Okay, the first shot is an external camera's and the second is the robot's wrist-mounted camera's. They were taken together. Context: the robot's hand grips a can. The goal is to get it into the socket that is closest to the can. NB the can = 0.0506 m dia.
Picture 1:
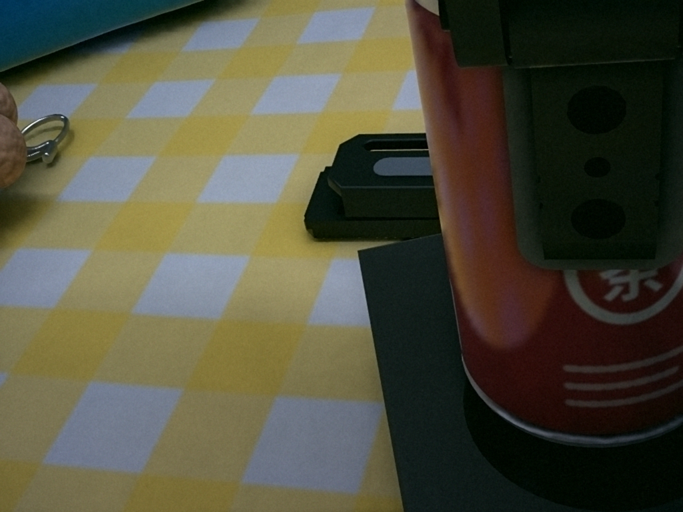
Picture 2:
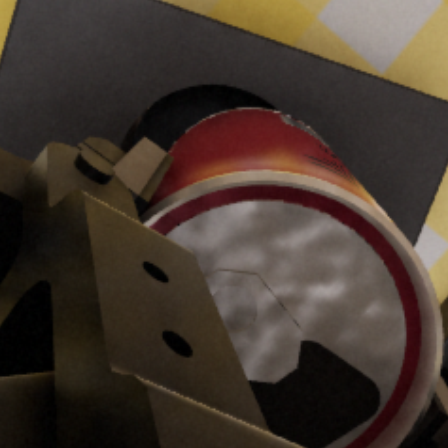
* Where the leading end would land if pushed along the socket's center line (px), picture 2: (249, 200)
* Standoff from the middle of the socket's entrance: 1.3 mm
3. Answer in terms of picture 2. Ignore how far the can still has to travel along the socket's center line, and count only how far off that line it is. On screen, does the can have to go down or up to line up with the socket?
Up
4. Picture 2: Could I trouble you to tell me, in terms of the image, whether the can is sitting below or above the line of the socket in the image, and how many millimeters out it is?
Below, 5.3 mm
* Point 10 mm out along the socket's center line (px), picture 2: (210, 189)
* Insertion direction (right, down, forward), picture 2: [-0.02, -0.16, 0.99]
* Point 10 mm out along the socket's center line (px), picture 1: (598, 358)
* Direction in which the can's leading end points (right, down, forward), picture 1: [0.19, 0.75, 0.63]
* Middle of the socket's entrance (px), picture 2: (212, 181)
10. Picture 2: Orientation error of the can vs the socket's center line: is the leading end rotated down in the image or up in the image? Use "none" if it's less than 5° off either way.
none
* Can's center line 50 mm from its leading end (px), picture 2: (255, 264)
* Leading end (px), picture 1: (590, 347)
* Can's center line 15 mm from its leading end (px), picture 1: (588, 292)
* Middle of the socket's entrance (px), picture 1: (599, 394)
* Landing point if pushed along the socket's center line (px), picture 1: (590, 351)
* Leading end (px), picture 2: (249, 201)
